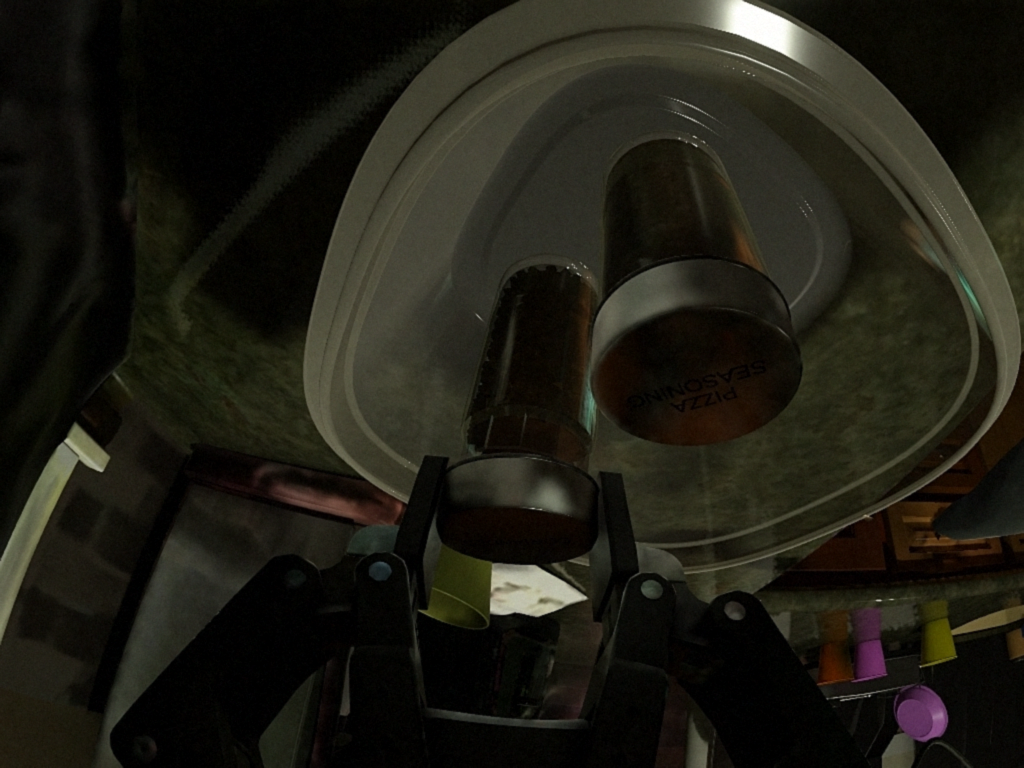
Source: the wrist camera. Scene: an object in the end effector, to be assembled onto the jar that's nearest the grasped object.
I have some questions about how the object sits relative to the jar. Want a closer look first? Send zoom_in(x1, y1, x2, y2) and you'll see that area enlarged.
zoom_in(360, 350, 640, 630)
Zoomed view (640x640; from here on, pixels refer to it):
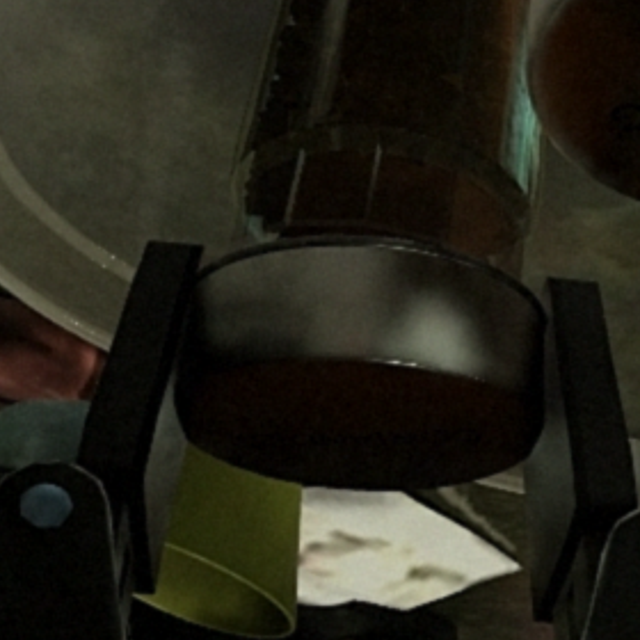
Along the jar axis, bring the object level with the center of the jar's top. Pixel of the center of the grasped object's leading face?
x=369, y=287
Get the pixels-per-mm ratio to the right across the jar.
8.0
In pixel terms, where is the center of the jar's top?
x=367, y=299
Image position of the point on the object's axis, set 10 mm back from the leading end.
x=356, y=401
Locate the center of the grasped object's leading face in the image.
x=362, y=326
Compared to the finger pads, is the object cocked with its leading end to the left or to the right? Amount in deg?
0°
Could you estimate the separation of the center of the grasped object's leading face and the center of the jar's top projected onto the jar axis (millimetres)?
5.4 mm
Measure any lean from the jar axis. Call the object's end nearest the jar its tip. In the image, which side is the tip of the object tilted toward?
Left
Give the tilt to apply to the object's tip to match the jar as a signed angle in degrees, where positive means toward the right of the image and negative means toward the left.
+5°
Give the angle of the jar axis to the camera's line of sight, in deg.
63°
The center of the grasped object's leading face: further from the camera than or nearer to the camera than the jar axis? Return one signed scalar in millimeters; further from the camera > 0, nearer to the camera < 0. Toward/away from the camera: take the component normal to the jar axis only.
-3.3
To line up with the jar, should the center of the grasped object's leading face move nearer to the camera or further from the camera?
further
